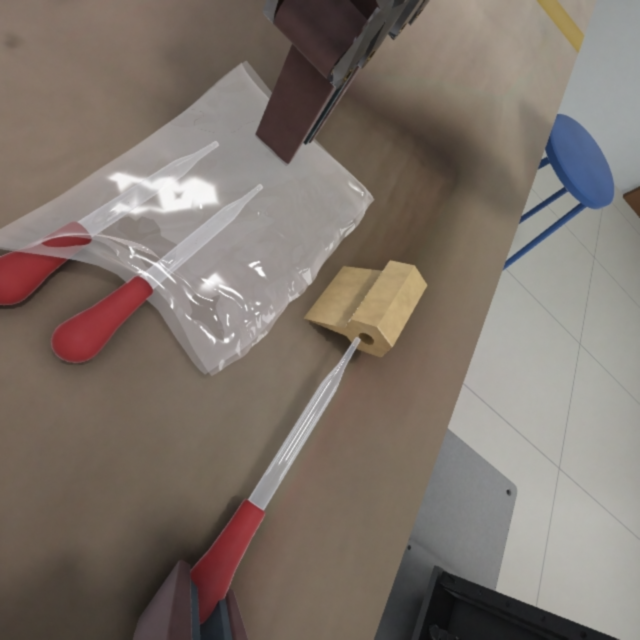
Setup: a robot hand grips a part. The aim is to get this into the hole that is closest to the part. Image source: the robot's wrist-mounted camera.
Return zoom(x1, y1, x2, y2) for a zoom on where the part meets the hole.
zoom(290, 310, 390, 410)
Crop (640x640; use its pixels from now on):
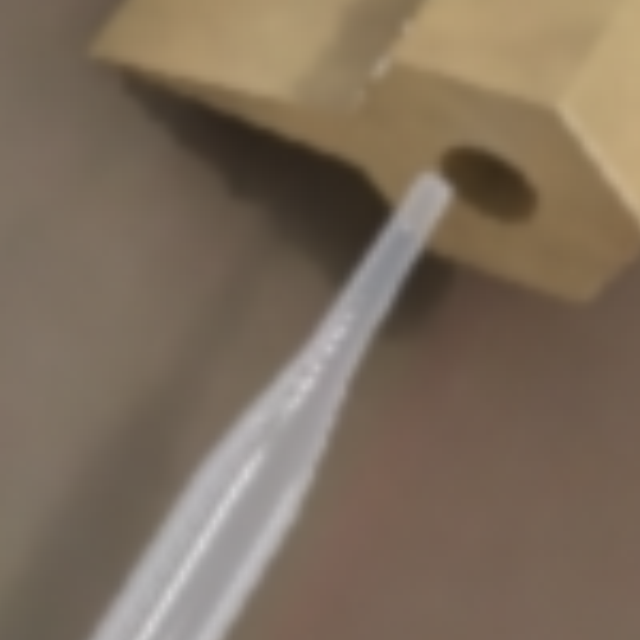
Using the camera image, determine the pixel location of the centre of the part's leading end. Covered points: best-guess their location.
(435, 185)
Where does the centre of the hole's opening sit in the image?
(488, 184)
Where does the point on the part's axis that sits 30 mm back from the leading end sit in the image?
(215, 541)
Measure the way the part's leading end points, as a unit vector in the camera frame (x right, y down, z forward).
[0.52, -0.75, 0.40]
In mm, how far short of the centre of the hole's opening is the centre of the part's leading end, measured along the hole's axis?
1.0 mm
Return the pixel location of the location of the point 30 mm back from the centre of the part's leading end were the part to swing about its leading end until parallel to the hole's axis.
(220, 523)
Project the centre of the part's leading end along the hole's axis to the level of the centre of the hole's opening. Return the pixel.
(441, 175)
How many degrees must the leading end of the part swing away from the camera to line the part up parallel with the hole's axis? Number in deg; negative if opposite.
7
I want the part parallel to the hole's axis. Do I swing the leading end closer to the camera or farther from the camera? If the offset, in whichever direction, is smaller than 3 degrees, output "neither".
farther
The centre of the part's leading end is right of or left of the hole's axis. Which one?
left
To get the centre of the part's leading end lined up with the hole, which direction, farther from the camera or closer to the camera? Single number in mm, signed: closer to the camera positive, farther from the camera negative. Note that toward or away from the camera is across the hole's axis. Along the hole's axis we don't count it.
2.2
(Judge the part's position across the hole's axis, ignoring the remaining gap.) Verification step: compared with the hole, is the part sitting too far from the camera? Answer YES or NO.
YES
